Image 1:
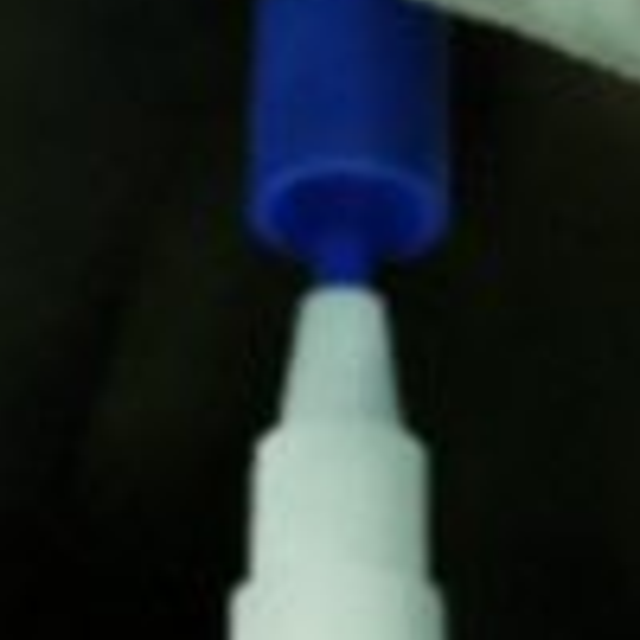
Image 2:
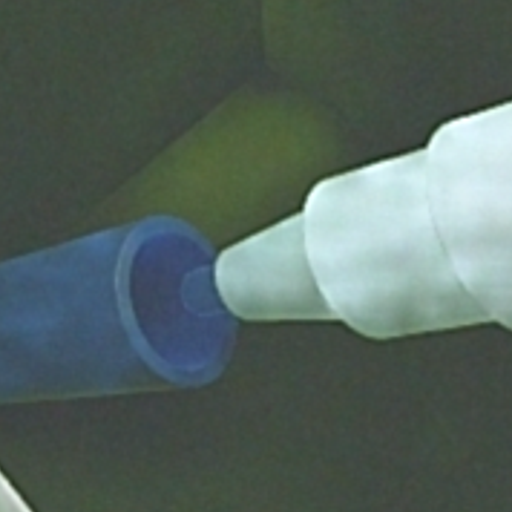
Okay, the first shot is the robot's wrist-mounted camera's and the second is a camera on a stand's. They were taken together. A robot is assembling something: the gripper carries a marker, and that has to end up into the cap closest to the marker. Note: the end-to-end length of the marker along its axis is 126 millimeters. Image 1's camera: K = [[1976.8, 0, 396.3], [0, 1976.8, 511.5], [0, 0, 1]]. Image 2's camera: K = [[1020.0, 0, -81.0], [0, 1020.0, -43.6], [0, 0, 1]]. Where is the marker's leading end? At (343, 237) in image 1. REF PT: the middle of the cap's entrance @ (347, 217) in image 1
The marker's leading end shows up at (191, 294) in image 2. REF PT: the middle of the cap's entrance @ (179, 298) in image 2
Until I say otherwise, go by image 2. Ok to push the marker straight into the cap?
Yes. It's lined up and straight, so push it straight in.
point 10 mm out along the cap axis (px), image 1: (344, 335)
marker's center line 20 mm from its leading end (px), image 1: (339, 481)
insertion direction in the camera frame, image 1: [0.01, -0.92, 0.38]
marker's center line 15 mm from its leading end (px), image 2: (327, 263)
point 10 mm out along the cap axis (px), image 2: (264, 281)
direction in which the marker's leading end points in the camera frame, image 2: [-0.52, 0.41, 0.75]
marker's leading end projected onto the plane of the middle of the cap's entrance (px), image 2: (176, 297)
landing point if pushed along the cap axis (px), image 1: (344, 215)
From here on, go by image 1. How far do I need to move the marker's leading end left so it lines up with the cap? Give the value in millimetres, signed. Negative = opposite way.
0
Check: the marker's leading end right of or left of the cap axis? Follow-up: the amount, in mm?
0 mm
